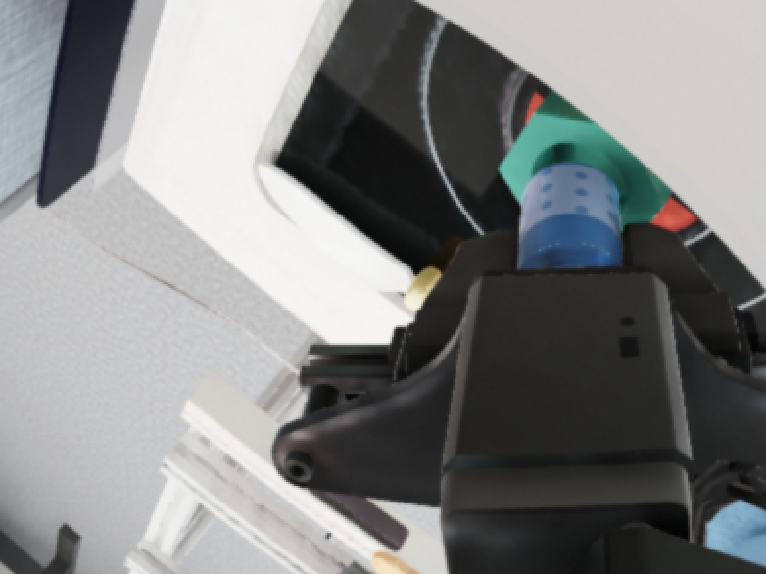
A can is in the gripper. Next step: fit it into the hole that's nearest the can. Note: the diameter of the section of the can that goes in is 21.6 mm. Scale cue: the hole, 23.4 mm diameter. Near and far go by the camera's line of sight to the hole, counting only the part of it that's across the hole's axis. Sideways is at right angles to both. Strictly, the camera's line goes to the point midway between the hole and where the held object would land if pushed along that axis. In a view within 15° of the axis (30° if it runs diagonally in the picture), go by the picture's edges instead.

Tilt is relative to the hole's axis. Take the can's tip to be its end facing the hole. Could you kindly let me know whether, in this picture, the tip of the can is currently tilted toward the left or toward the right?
The tip is tilted toward the left.
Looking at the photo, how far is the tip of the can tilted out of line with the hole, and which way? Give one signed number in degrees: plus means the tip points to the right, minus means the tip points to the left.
-19°
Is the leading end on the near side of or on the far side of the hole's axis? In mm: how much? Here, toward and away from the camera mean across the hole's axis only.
0.3 mm to the far side
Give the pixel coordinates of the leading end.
(570, 199)
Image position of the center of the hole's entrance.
(579, 186)
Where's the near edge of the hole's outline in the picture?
(601, 153)
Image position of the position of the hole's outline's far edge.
(558, 218)
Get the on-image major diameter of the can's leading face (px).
96
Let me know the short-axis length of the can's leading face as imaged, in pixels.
78
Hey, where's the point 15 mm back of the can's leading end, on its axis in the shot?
(570, 241)
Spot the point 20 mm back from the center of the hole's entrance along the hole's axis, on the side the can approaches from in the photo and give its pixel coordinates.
(545, 238)
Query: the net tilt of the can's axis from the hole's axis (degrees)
22
